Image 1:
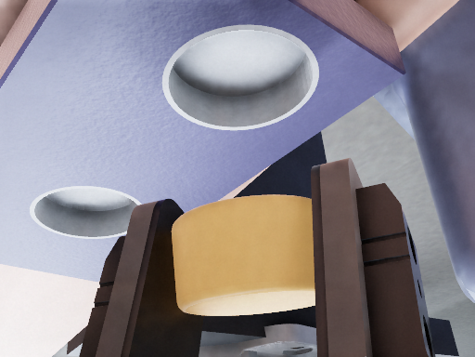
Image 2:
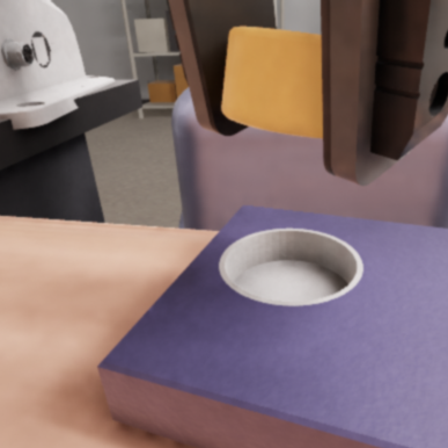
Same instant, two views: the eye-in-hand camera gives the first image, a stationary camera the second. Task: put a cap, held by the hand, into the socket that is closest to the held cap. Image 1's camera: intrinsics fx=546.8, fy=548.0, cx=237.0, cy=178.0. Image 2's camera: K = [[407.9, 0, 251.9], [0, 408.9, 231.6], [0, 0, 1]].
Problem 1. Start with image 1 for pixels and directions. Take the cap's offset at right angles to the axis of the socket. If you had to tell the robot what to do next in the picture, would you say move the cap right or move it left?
I'd say move it right.

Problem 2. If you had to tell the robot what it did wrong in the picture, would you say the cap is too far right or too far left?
I'd say it's too far left.

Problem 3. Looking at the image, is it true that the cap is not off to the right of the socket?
Yes

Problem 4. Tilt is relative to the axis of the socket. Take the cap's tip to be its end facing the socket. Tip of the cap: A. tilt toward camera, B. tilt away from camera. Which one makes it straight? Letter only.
B
